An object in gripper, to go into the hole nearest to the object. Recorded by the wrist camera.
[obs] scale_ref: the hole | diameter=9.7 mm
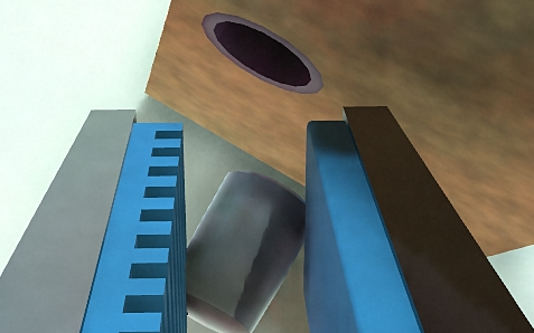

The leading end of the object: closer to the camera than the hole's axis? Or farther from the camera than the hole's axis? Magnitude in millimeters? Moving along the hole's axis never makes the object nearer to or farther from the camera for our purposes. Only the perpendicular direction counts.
Closer, 2.7 mm

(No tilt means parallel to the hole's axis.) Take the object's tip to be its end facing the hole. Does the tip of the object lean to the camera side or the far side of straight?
It leans to the far side, by 4°.

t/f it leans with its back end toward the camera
true
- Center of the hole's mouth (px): x=262, y=54
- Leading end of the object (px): x=273, y=193
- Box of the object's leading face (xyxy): [228, 165, 318, 219]
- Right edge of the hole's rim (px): x=310, y=82
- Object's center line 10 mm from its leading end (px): x=218, y=294
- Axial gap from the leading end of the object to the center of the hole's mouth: 11.2 mm
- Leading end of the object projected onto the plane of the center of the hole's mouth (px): x=333, y=83
